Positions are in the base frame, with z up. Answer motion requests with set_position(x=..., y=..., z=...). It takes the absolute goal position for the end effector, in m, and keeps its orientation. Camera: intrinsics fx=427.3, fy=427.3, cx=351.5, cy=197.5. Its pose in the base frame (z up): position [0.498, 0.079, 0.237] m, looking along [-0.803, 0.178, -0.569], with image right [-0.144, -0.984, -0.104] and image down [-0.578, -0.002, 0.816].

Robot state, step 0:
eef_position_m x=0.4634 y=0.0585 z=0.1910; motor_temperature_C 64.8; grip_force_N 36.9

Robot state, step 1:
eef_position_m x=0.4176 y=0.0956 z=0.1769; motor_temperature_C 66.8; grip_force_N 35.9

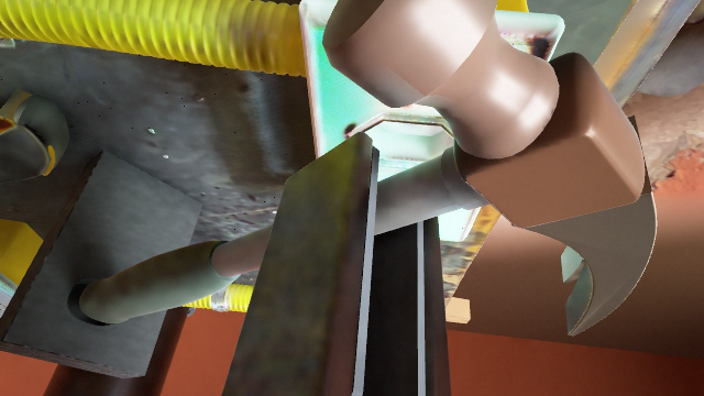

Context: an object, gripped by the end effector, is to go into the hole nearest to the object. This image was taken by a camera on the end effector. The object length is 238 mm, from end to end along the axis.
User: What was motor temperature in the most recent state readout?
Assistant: 66.8 C

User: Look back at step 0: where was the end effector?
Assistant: x=0.4634 y=0.0585 z=0.1910

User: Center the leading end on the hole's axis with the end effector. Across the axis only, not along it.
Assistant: set_position(x=0.4184, y=0.0961, z=0.1757)

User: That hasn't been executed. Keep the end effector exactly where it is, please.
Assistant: set_position(x=0.4176, y=0.0956, z=0.1769)
